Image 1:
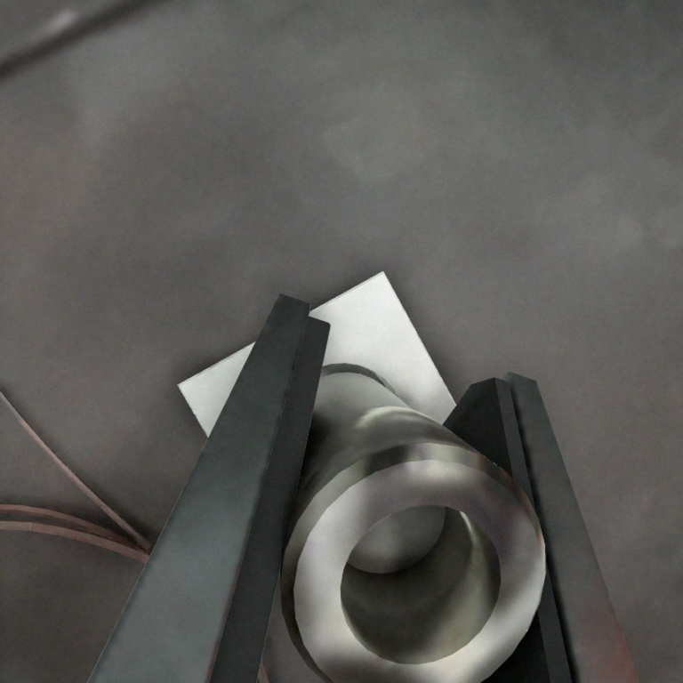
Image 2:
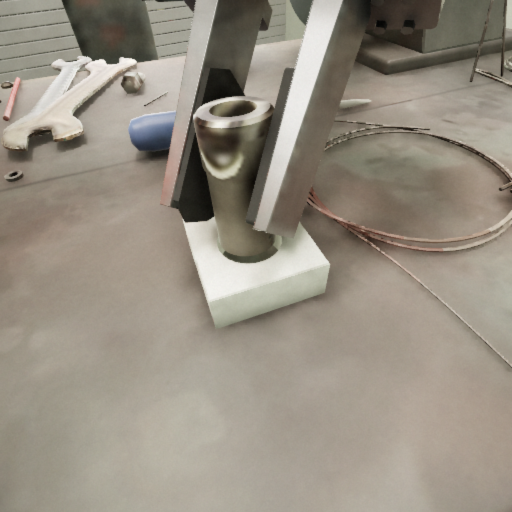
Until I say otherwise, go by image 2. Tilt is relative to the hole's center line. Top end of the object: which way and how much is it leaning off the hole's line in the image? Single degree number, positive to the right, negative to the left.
-2°
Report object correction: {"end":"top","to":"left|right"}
{"end":"top","to":"right"}
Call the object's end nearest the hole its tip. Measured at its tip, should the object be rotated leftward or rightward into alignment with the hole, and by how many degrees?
Leftward, 2°
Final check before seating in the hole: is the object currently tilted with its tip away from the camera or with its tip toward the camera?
It is tilted with its tip 4° toward the camera.
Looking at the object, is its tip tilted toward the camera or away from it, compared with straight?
toward
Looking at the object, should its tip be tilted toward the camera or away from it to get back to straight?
away
